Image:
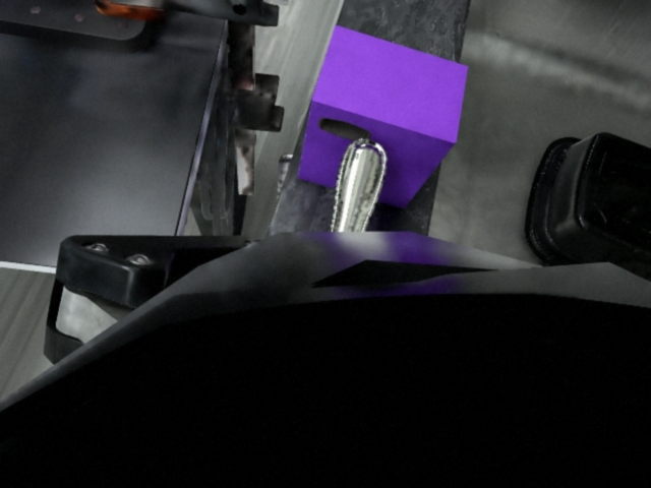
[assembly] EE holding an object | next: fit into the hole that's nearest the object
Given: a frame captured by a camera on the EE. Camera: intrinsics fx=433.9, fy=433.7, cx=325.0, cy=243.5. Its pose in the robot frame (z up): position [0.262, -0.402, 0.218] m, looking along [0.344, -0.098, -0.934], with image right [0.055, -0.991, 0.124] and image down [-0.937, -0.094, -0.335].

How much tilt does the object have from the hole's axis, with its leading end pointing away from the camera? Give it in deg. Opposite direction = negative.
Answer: -7.6
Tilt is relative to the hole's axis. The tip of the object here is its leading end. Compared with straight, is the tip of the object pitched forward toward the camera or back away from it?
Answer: The tip is pitched forward toward the camera.
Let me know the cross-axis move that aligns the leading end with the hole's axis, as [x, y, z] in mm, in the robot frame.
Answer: [2.2, 11.9, 0.7]
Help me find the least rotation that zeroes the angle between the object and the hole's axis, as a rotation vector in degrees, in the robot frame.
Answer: [1, 7, 0]
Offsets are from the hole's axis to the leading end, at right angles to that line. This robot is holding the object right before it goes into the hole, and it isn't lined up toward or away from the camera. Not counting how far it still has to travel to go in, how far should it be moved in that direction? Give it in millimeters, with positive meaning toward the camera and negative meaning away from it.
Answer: +1 mm
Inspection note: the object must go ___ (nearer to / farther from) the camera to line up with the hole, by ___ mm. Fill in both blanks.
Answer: Nearer to, 1 mm
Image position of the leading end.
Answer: [369, 141]
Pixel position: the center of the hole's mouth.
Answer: [344, 130]
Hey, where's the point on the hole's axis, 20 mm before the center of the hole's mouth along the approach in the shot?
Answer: [334, 168]
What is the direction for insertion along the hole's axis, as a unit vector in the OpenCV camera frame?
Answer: [0.24, -0.90, 0.36]
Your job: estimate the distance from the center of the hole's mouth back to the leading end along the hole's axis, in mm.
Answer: 2 mm
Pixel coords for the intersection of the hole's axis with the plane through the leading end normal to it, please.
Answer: [343, 133]
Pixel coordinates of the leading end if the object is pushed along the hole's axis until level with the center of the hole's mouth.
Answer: [370, 138]
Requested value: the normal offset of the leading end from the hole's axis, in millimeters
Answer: 12 mm
